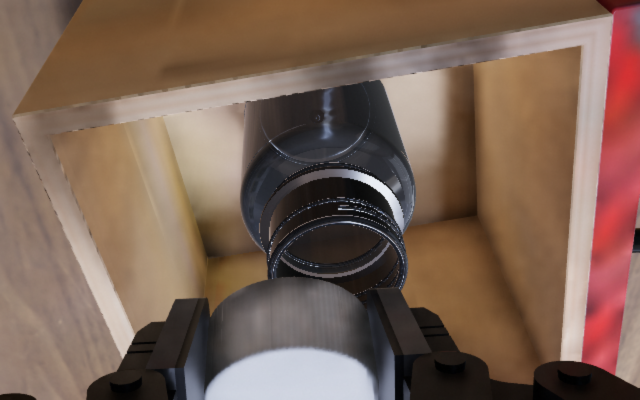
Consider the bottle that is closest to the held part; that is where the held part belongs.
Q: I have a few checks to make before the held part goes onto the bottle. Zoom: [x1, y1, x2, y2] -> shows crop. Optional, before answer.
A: [60, 10, 450, 400]
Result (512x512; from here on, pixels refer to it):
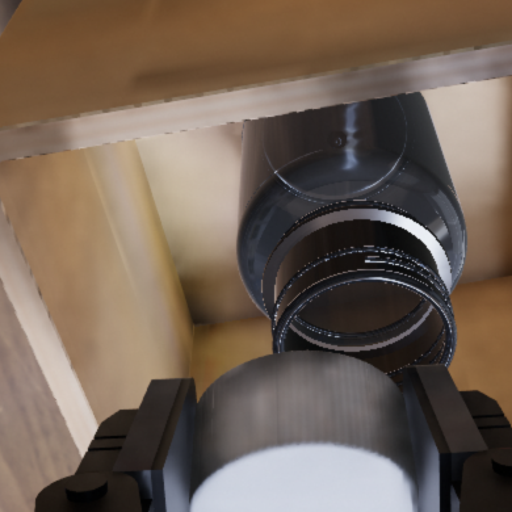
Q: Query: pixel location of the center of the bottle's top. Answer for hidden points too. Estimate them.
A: (365, 349)
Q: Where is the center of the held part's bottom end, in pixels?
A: (301, 422)
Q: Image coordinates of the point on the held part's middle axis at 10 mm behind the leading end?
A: (303, 471)
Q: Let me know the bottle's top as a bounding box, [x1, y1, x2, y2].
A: [271, 273, 457, 416]
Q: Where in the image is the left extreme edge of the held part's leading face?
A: (194, 431)
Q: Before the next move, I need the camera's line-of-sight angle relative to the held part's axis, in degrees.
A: 52
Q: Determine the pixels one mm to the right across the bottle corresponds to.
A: 5.7
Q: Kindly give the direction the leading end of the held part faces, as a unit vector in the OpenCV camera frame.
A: [-0.07, -0.66, 0.75]
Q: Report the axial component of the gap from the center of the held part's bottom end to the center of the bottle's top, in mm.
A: 8.8
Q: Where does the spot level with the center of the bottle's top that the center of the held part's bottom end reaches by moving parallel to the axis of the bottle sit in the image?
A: (299, 387)
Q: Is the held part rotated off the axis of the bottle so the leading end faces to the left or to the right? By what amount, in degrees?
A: 0 deg
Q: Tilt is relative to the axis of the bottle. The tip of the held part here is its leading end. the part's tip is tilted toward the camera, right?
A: yes
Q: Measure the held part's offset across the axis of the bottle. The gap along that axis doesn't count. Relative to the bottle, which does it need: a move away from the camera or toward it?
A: toward
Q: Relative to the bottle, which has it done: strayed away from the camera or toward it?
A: away
